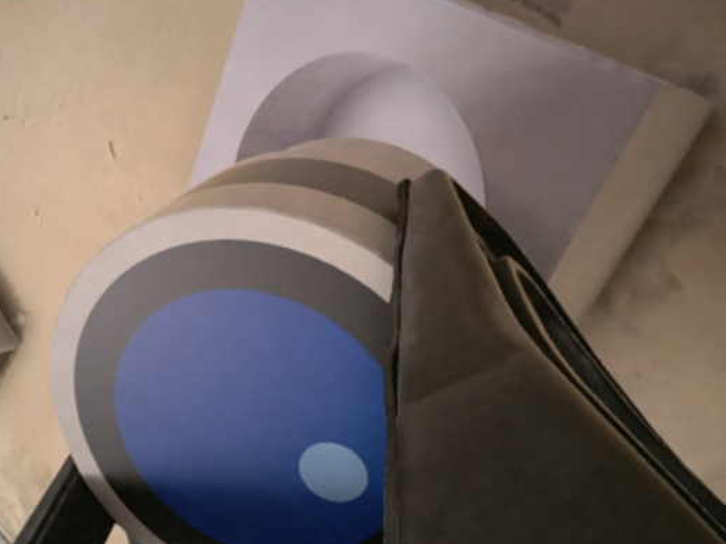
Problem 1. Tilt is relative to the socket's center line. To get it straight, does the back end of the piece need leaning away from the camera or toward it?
Away from the camera
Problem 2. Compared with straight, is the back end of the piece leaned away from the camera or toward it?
Toward the camera
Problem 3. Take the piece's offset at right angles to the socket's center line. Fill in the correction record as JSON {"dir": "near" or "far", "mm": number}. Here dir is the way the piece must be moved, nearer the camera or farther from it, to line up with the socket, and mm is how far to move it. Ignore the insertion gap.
{"dir": "far", "mm": 14.2}
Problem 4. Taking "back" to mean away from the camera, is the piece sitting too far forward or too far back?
too far forward
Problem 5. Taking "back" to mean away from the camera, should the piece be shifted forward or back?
back
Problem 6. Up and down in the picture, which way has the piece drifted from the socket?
Down
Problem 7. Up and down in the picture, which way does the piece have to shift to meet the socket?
Up
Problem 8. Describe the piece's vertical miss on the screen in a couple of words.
Too far down
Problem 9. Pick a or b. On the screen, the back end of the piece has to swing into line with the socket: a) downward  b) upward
b
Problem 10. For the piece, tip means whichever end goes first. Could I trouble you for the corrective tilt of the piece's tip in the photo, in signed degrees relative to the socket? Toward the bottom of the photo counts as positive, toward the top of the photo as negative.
+16°
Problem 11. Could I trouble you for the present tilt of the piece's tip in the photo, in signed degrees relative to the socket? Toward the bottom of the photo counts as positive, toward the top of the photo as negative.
-16°
